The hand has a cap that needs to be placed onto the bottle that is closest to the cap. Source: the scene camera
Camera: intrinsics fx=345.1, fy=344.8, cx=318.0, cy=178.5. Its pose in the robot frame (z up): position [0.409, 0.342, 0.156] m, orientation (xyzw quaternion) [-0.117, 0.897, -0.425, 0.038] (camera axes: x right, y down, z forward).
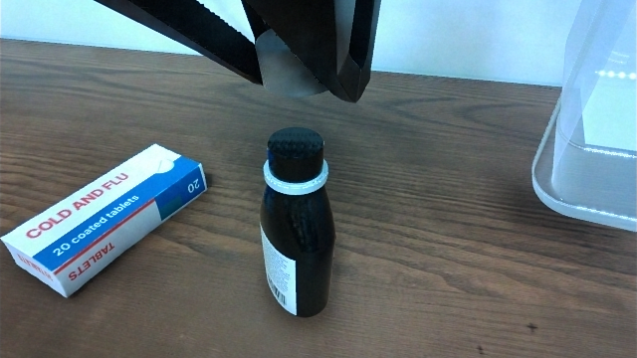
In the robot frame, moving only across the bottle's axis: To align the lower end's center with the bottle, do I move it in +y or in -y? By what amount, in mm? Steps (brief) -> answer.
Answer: Move right ≈ -3.4 mm, along [-0.96, -0.28, 0.00]
Move away from the camera ≈ 4.9 mm, along [0.28, -0.96, 0.00]
y: -3.4 × -0.28 + 4.9 × -0.96 = -3.8 mm
So: 3.8 mm -y
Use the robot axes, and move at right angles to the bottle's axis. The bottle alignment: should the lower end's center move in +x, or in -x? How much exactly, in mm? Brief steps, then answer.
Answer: Move right ≈ -3.4 mm, along [-0.96, -0.28, 0.00]
Move away from the camera ≈ 4.9 mm, along [0.28, -0.96, 0.00]
x: -3.4 × -0.96 + 4.9 × 0.28 = 4.6 mm
So: 4.6 mm +x
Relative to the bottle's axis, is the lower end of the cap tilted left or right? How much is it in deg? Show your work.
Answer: Lower end at (304,77)
10 mm back along its center line: (300,50)
If it were straight, that would be at (304,49)
The difference has a component of 4.2 px left
At about 2.87 px/mm, that's 4.2 / 2.87 = 1.5 mm
Its top leans asin(1.5 / 10) = 9° that way, so its lower end points right
So: 9 degrees right
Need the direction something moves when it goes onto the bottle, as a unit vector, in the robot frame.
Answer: [0.00, 0.00, -1.00]
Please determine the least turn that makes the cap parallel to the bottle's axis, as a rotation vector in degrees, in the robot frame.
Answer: [4, -8, 0]
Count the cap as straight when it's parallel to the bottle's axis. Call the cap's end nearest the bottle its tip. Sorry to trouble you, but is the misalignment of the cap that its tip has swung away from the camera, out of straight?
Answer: Yes
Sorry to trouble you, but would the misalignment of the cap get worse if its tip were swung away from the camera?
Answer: Yes
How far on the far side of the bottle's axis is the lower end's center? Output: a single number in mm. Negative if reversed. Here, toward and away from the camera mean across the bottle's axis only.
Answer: -4.9
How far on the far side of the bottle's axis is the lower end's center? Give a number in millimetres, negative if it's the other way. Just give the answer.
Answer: -4.9
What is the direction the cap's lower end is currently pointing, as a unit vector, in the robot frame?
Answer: [-0.13, -0.07, -0.99]
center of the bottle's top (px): (295,141)
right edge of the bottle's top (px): (324,141)
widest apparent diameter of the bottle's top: 58 px
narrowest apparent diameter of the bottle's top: 32 px
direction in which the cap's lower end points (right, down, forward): [0.11, 0.74, 0.66]
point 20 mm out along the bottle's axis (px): (295,99)
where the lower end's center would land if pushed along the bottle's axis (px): (303,147)
